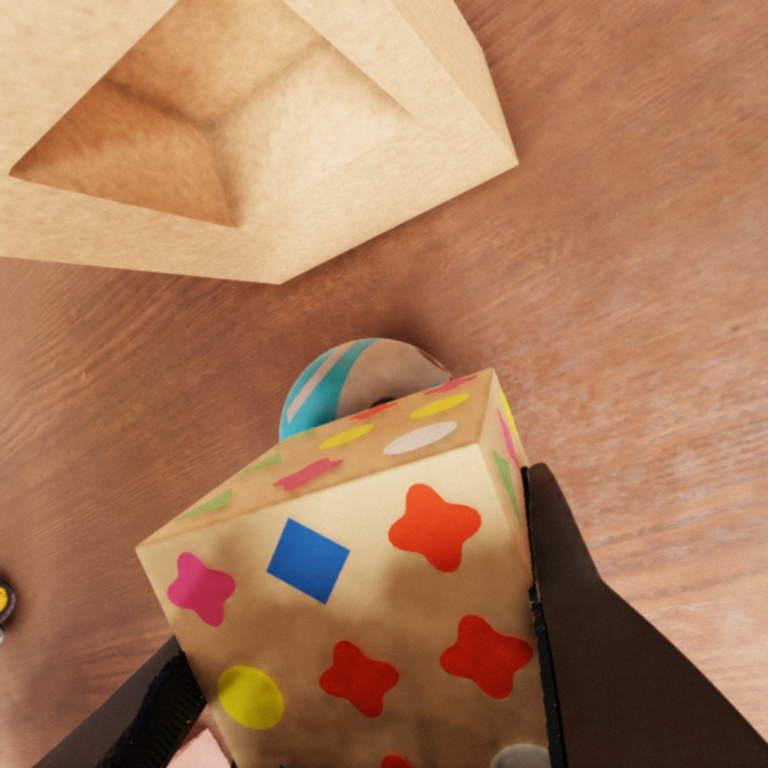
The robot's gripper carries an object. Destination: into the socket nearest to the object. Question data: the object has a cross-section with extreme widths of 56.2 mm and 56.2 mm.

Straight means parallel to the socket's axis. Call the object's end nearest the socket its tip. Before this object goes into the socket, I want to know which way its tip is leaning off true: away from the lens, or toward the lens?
Toward the lens
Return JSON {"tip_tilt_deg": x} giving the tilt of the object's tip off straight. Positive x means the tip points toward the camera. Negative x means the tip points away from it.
{"tip_tilt_deg": 7}
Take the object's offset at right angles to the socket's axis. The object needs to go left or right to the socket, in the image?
Left
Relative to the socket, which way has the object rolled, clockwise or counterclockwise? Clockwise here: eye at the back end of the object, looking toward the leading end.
Clockwise
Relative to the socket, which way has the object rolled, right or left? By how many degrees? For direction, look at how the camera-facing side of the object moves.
Right, 11°
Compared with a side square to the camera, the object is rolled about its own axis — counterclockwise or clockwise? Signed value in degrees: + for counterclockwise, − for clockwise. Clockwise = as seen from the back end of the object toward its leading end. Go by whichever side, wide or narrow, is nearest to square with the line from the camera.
+24
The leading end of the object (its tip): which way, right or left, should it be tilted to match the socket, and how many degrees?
Right, 5°
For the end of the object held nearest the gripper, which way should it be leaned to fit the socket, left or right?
left
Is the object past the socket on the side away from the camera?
No
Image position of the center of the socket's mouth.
x=235, y=144
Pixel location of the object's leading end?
x=346, y=436
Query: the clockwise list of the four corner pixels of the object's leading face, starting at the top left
x=129, y=542, x=285, y=435, x=492, y=363, x=477, y=437
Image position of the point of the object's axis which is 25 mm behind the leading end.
x=394, y=554
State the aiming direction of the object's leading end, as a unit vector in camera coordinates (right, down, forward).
[-0.36, -0.93, -0.10]
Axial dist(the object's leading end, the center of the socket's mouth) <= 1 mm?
No
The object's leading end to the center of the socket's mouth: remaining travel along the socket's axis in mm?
61.0 mm
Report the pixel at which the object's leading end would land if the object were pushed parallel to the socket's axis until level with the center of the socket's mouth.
x=253, y=132
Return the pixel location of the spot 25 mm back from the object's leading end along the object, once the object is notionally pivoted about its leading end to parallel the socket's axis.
x=385, y=564
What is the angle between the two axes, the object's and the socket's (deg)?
9°
